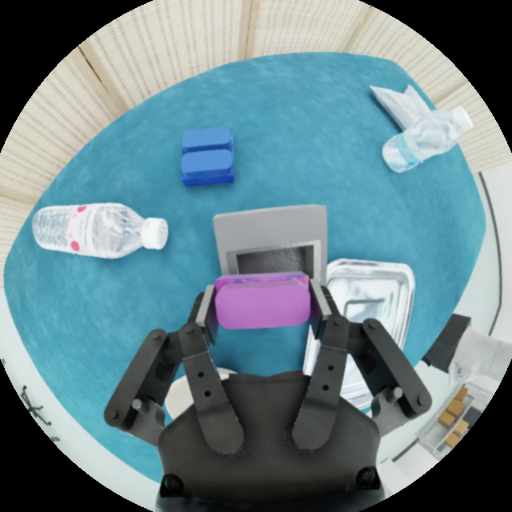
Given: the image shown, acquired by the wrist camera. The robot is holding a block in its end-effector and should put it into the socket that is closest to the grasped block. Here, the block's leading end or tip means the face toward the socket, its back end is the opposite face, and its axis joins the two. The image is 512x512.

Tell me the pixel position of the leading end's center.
(262, 293)
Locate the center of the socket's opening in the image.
(276, 268)
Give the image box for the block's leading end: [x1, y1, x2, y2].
[221, 270, 302, 313]
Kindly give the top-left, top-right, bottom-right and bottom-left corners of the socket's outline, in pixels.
(234, 254), (313, 244), (313, 280), (240, 291)
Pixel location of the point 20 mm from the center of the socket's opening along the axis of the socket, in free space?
(281, 279)
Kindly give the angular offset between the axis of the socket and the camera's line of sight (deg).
24.6°
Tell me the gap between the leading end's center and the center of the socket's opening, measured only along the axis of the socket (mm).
13.4 mm
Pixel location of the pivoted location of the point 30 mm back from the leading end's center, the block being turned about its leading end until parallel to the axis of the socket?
(268, 316)
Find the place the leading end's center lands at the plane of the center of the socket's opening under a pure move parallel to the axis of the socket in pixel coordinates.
(261, 285)
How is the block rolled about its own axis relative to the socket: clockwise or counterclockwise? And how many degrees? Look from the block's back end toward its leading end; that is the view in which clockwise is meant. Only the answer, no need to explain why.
Clockwise, 3.9°
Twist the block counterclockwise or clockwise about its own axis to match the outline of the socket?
Counterclockwise
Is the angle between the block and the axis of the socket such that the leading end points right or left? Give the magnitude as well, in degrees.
Right, 0.4°
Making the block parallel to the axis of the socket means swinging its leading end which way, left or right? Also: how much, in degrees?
Left, 0.4°
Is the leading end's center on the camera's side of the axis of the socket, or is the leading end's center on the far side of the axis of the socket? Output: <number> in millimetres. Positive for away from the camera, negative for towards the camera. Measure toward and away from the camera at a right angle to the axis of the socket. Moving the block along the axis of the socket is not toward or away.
9.2
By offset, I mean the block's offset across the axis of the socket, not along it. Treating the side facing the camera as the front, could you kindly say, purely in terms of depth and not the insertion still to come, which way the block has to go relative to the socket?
Toward the front
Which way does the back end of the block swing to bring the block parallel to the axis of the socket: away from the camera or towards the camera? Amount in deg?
Away, 15.7°
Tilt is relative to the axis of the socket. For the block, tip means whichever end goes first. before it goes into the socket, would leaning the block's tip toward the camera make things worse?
no
